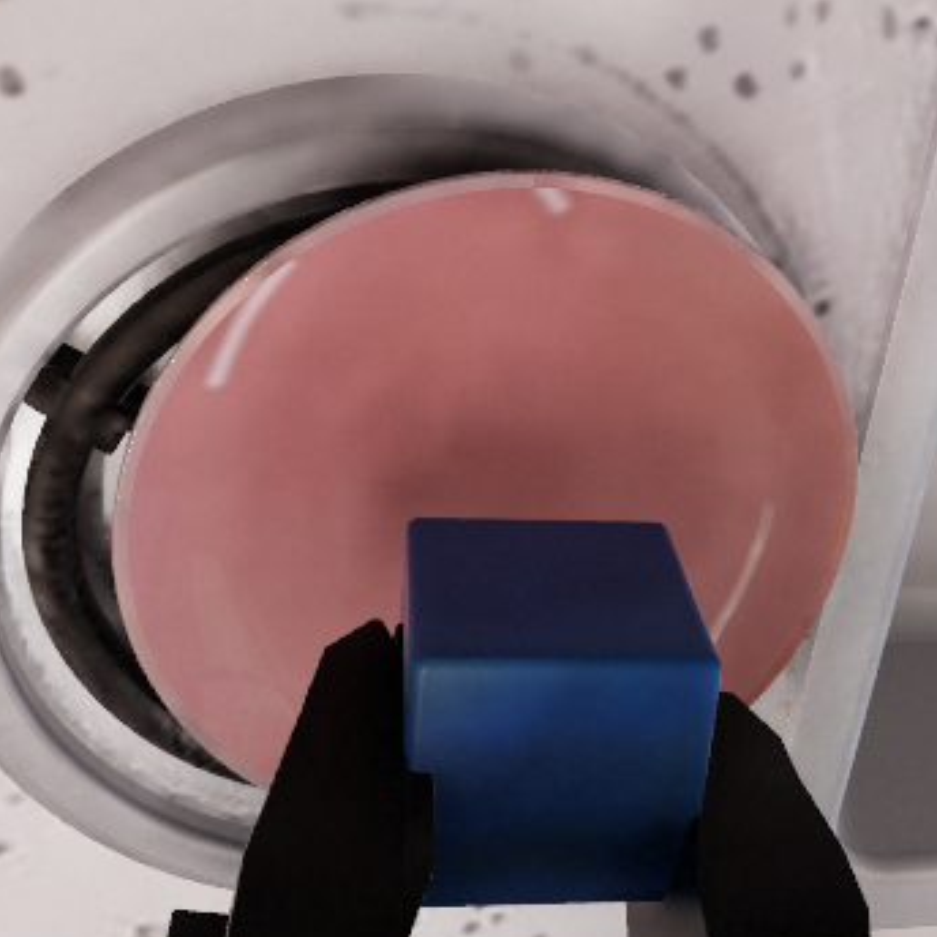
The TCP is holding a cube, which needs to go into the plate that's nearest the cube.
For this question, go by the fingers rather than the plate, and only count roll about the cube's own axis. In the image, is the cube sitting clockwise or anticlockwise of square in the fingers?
anticlockwise
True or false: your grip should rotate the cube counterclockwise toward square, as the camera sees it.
False
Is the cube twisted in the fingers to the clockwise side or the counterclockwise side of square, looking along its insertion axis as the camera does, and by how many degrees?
the counterclockwise side, 9 degrees
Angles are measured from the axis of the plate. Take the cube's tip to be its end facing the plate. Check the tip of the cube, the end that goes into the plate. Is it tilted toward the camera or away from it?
Away from it
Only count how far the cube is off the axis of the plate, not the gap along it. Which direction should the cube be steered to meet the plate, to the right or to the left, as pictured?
It should be steered to the right.
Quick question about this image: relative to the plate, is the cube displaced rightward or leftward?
It's displaced leftward.
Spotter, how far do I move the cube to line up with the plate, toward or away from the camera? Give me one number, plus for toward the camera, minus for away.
+0.7 mm
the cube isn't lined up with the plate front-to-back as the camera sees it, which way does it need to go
forward, toward the camera
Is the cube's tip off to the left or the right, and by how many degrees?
The right, 4°
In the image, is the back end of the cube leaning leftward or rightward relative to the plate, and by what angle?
Leftward, 4°
